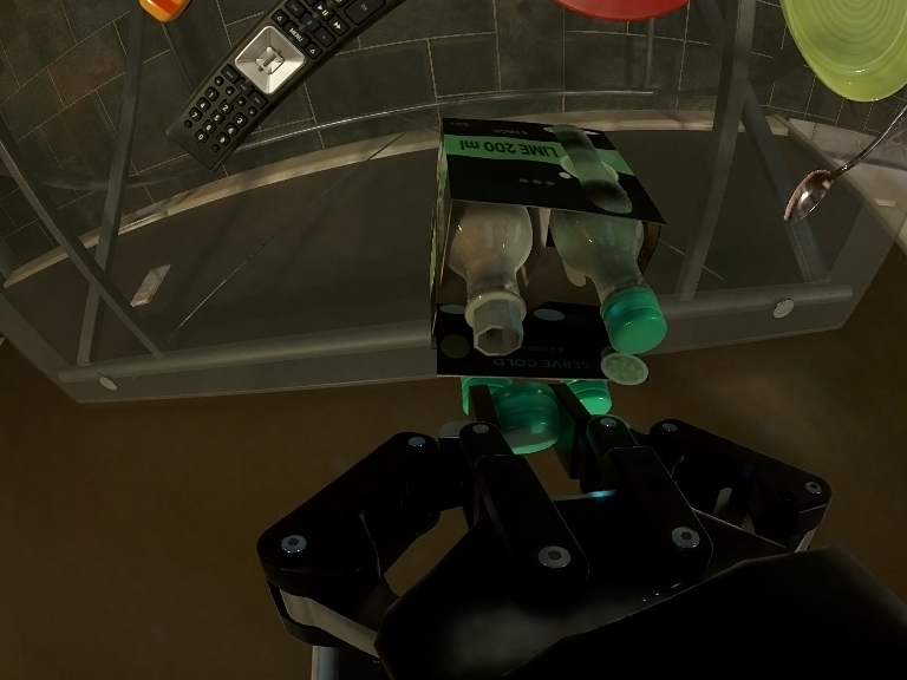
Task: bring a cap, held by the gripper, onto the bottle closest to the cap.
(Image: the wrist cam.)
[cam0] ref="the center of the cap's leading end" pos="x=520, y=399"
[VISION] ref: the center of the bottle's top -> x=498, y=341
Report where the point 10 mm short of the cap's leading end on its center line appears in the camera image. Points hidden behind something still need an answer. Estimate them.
x=523, y=423
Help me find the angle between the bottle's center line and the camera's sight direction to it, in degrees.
52
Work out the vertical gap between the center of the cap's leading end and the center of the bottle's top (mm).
26.8
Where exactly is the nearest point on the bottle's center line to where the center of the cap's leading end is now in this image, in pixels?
x=504, y=398
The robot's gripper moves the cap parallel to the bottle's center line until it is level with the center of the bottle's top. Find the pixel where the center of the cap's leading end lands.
x=513, y=343
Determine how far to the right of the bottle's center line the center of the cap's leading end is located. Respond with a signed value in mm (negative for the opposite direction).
5.8
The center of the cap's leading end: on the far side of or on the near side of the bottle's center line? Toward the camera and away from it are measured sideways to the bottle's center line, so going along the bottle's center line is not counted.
far side
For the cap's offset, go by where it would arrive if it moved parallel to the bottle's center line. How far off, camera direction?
2.5 mm too far from the camera.
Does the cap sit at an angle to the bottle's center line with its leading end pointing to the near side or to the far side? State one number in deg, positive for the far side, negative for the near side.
-1
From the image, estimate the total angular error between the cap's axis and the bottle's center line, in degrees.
1
